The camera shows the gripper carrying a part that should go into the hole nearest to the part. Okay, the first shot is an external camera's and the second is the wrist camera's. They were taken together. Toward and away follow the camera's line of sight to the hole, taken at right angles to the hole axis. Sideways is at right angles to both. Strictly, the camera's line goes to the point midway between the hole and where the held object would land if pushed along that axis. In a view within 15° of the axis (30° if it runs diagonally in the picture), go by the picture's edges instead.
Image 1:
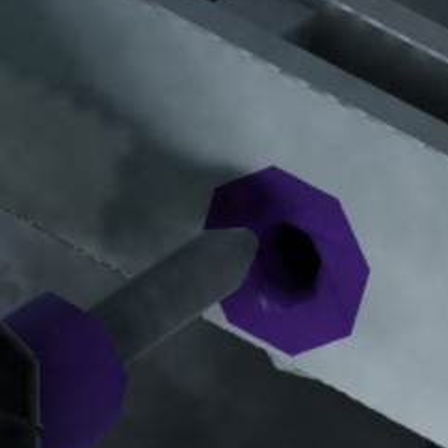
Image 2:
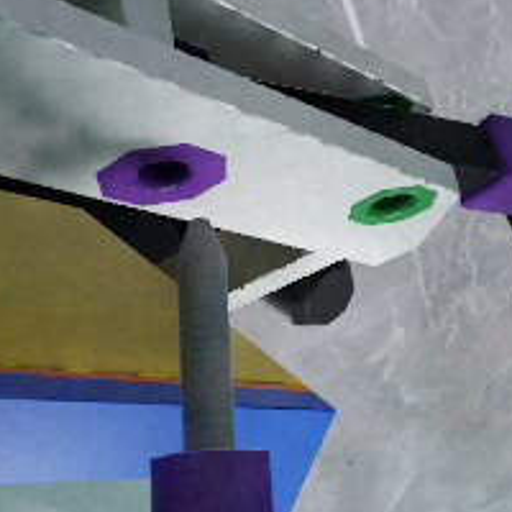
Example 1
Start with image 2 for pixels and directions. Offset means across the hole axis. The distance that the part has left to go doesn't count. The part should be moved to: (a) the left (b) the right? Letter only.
a
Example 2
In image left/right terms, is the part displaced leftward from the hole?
No
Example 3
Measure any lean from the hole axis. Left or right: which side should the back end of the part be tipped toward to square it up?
Right
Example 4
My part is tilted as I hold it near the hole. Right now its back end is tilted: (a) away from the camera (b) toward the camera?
a
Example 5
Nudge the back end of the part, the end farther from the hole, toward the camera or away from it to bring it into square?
Toward the camera
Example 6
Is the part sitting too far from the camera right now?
No
